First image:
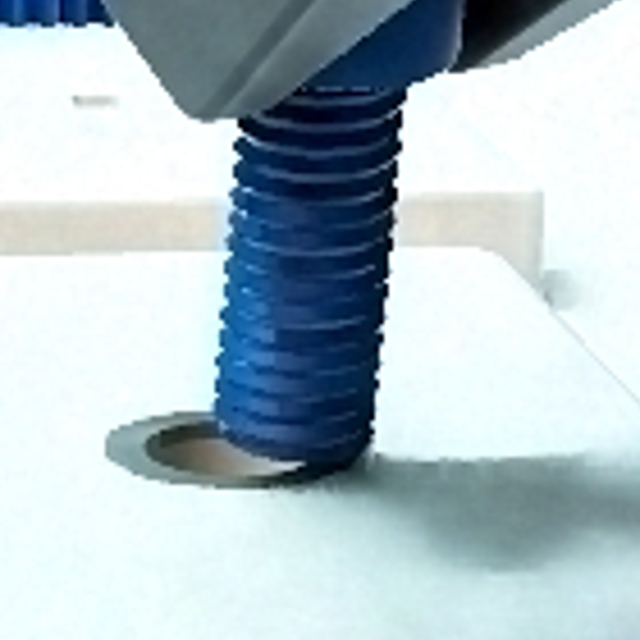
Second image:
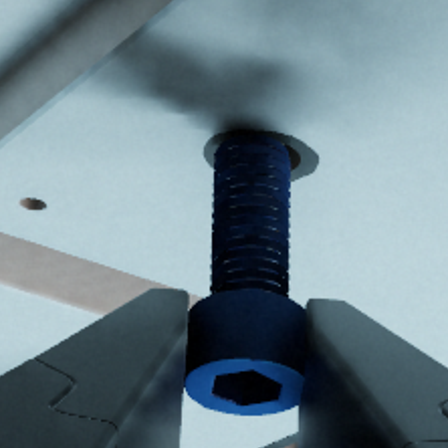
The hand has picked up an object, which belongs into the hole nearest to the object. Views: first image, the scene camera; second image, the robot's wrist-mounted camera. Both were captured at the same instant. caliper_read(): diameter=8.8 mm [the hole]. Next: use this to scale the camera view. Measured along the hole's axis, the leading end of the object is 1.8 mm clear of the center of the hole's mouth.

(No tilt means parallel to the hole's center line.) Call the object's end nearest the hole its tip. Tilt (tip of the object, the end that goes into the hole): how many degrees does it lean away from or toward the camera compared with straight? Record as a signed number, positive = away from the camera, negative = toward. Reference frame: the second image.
7°
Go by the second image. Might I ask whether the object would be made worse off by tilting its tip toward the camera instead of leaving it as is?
No
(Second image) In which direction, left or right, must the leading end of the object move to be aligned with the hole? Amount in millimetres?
right, 0.9 mm
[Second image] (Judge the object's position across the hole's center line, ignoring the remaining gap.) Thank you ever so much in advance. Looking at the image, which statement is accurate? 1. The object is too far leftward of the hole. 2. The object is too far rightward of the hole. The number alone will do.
1
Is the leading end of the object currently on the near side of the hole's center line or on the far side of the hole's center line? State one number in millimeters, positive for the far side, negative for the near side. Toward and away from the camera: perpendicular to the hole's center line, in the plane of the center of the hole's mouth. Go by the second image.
-3.8
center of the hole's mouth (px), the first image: (229, 448)
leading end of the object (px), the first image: (292, 429)
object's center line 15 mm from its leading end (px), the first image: (312, 148)
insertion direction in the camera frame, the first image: [-0.03, 0.99, 0.15]
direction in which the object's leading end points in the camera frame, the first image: [-0.07, 0.96, 0.27]
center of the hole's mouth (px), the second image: (260, 156)
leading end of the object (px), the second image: (252, 155)
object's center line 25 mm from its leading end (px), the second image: (246, 362)
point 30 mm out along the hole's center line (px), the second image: (237, 415)
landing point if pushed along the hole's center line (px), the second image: (254, 140)
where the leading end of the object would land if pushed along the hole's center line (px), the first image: (291, 464)
